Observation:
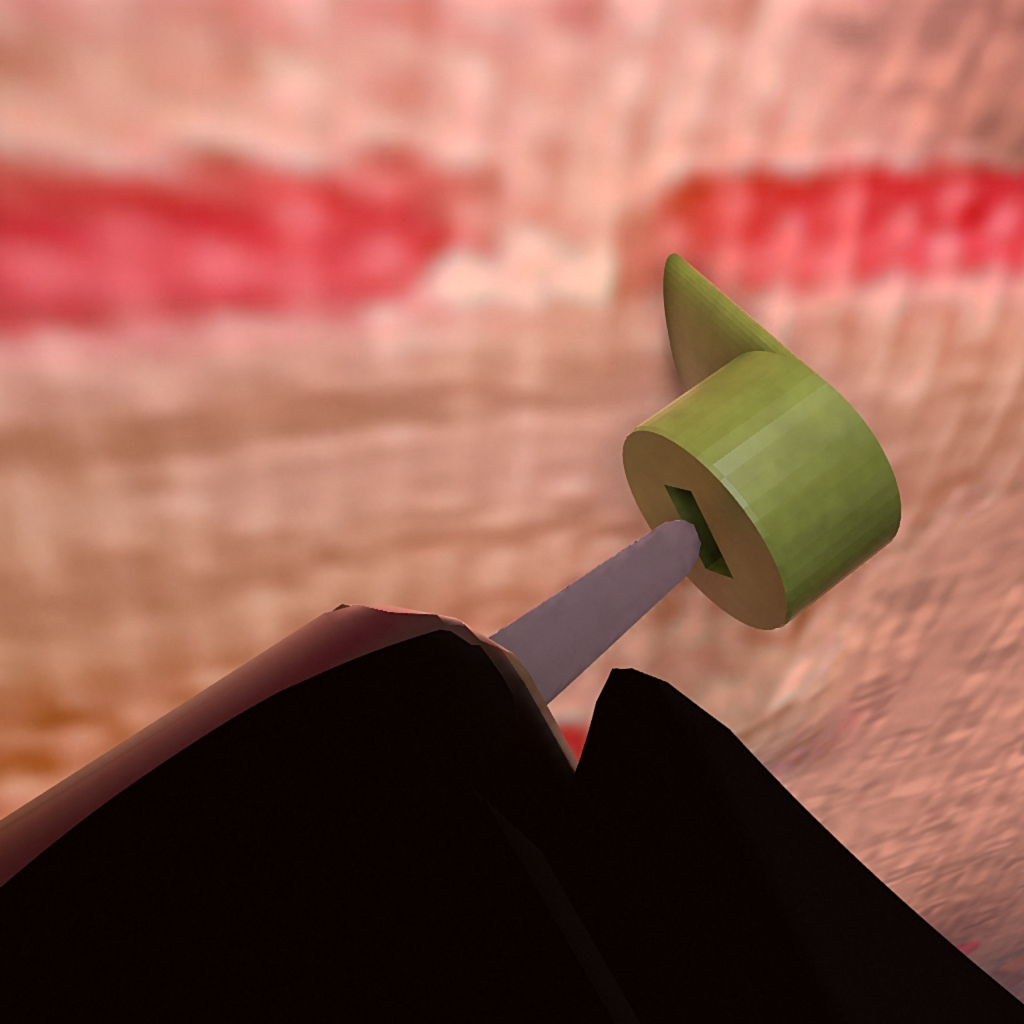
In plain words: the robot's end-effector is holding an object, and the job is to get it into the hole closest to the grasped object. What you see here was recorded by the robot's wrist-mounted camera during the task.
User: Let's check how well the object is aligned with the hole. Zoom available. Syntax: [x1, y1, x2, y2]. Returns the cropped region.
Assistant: [470, 420, 880, 830]
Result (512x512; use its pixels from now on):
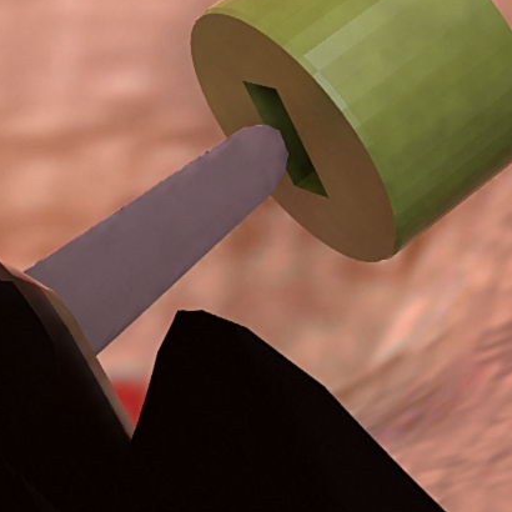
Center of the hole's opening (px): (285, 139)
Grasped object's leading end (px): (284, 140)
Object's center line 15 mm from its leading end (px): (156, 234)
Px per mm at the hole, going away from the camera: 3.8
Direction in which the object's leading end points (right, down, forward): [0.79, -0.52, 0.32]
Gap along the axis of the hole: 2.1 mm
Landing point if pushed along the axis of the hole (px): (302, 126)
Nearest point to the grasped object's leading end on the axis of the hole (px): (268, 152)
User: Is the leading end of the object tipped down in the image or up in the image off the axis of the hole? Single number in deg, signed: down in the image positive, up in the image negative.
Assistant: 0
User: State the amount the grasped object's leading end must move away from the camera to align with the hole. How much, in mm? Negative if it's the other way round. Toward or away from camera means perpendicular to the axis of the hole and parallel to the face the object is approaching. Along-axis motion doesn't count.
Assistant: 5.3
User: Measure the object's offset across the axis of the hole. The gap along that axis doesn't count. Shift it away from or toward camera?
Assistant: Away
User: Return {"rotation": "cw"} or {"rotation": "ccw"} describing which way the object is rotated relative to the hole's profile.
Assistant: {"rotation": "ccw"}
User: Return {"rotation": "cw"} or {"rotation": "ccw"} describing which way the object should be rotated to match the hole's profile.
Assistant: {"rotation": "cw"}
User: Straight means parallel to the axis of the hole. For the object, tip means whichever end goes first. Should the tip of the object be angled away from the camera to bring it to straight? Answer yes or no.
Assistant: no
